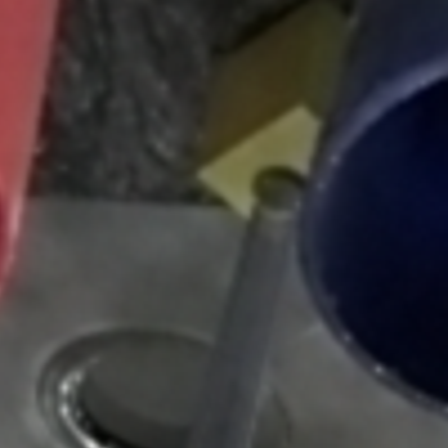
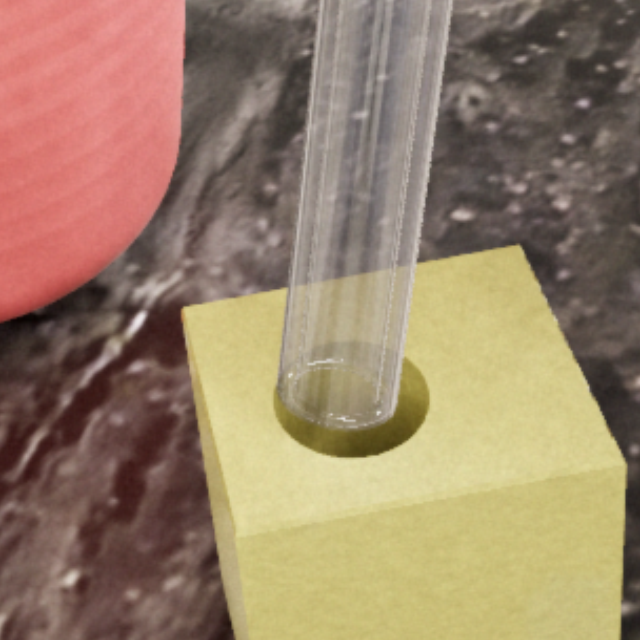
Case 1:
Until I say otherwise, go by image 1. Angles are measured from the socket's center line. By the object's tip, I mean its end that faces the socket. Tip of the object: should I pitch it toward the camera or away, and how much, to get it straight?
Toward, 17°
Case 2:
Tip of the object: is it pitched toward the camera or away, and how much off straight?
Away, 17°
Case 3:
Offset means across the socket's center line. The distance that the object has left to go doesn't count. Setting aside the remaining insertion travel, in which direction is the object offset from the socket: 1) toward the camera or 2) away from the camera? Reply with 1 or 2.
2
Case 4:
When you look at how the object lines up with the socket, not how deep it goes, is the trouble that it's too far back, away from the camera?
Yes
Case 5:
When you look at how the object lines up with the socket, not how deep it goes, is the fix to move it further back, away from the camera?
No
